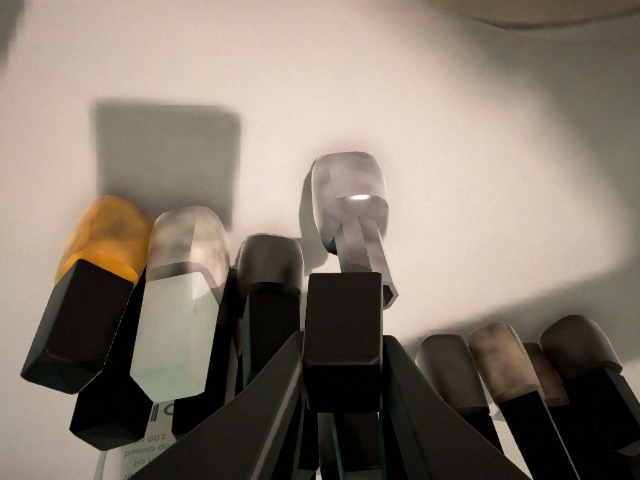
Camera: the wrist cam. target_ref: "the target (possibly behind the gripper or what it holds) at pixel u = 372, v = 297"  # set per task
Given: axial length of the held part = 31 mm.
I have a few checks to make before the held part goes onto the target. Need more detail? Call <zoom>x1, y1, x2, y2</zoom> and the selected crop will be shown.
<zoom>240, 220, 500, 480</zoom>
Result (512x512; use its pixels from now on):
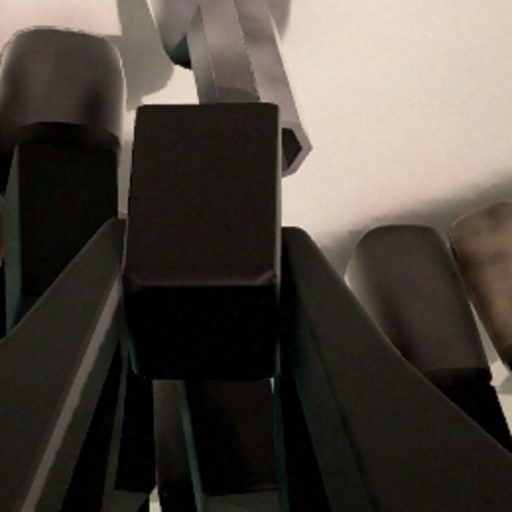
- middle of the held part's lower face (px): (210, 163)
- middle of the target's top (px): (260, 152)
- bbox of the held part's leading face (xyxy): [134, 102, 282, 219]
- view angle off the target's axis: 49°
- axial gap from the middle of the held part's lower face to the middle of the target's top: 4.1 mm
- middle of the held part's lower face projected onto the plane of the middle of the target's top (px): (206, 141)
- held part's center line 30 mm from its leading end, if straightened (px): (247, 363)
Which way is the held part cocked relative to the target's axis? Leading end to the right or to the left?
right
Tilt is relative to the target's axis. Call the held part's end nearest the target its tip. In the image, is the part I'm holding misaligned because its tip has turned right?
Yes
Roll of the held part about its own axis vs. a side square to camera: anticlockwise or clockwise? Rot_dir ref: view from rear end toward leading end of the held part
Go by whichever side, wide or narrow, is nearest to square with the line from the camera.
anticlockwise
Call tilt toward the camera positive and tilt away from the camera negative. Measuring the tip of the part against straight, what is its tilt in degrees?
-14°
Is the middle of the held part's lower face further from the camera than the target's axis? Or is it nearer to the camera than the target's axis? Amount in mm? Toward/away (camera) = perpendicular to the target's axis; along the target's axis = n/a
nearer, 4.7 mm
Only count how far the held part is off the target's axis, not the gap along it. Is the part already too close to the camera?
Yes
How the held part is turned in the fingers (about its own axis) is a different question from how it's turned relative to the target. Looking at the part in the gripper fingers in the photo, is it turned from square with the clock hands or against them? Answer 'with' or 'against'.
against
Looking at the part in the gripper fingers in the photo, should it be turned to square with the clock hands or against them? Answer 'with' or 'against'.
with
